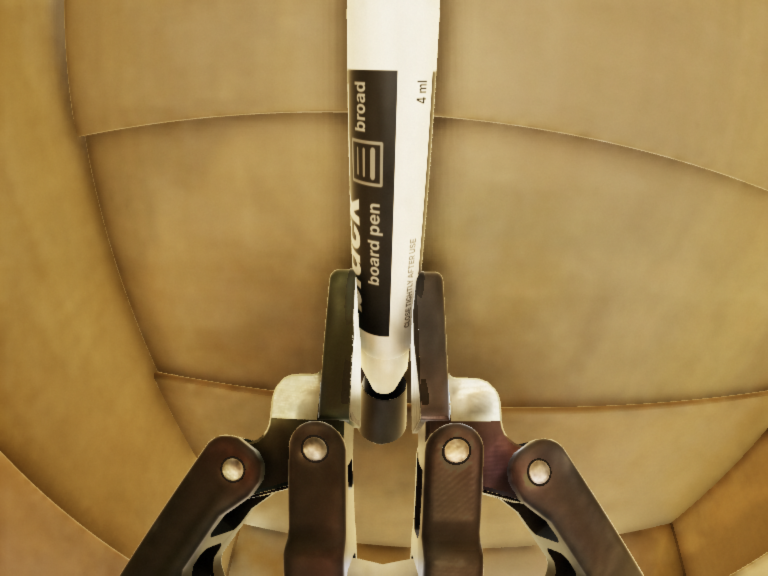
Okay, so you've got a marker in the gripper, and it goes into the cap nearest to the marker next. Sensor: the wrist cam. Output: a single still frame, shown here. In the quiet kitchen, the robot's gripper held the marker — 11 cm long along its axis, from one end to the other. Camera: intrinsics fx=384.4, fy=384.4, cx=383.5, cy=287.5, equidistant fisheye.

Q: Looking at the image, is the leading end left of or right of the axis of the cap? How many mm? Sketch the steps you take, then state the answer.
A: Leading end at (383, 384), cap at (384, 383)
Gap along the axis ≈ 1.7 mm
Pushed straight in, it lands at (383, 388)
Its miss has a component of 0.3 px left
Scale that way ≈ 3.04 px/mm
Offset = 0.3 / 3.04 = 0.1 mm
So: 0.1 mm left

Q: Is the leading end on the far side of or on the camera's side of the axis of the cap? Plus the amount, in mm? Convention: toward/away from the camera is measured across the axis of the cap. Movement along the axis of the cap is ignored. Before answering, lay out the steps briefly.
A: Leading end at (383, 384), cap at (384, 383)
Gap along the axis ≈ 1.7 mm
Pushed straight in, it lands at (383, 388)
Its miss has a component of 4.2 px towards the camera
Scale that way ≈ 2.25 px/mm
Offset = 4.2 / 2.25 = 1.9 mm
So: 1.9 mm to the camera's side

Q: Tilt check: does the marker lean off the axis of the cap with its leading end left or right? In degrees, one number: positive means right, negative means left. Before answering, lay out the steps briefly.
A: Leading end at (383, 384)
50 mm back along its center line: (387, 247)
If it were straight, that would be at (392, 247)
The difference has a component of 5.2 px left
At about 4.07 px/mm, that's 5.2 / 4.07 = 1.3 mm
Its rear end leans asin(1.3 / 50) = 1° that way, so its leading end points right
So: 1

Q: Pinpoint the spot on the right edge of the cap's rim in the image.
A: (406, 385)

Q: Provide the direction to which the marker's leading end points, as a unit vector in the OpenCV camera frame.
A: [-0.02, 0.83, 0.56]
